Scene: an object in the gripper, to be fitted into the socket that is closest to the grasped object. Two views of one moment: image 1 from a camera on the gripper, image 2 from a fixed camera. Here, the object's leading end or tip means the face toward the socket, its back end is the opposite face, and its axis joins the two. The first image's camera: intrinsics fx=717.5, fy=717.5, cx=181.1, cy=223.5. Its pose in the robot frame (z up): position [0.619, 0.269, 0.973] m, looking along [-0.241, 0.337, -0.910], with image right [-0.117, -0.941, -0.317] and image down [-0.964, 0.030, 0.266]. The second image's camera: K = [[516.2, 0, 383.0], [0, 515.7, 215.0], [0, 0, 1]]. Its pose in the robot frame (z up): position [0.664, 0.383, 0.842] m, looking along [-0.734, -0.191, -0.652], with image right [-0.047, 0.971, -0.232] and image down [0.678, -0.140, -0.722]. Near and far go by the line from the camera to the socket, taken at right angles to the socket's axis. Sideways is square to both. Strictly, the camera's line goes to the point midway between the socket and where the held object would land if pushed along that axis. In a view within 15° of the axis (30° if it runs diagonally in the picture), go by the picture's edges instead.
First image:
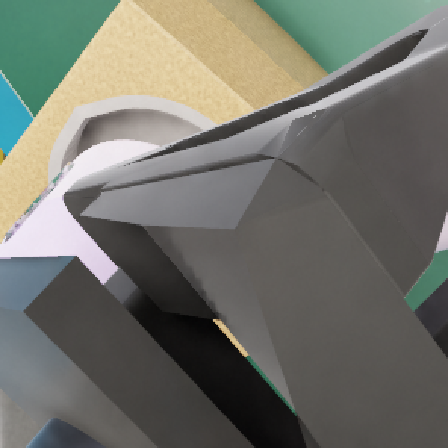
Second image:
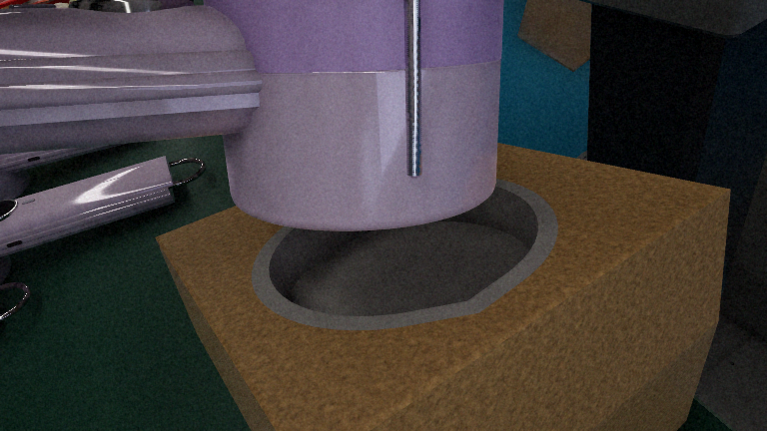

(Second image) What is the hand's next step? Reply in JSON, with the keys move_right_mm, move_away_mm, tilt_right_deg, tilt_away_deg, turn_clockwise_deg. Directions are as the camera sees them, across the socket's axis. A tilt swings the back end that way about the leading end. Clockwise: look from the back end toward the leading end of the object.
{"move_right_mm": 6.2, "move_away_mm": 0.1, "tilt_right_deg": -10, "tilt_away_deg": -5, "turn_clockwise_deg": 0}
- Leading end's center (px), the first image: (154, 220)
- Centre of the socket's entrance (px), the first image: (152, 201)
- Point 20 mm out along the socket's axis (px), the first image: (132, 233)
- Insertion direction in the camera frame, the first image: [0.28, -0.53, 0.80]
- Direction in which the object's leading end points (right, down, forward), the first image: [0.39, -0.62, 0.68]
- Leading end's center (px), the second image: (364, 187)
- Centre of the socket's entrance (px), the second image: (399, 233)
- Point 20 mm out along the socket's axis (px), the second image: (384, 161)
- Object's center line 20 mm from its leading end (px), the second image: (360, 105)
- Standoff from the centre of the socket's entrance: 14.7 mm
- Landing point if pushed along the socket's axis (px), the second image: (376, 239)
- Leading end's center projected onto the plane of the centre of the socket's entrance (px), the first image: (168, 197)
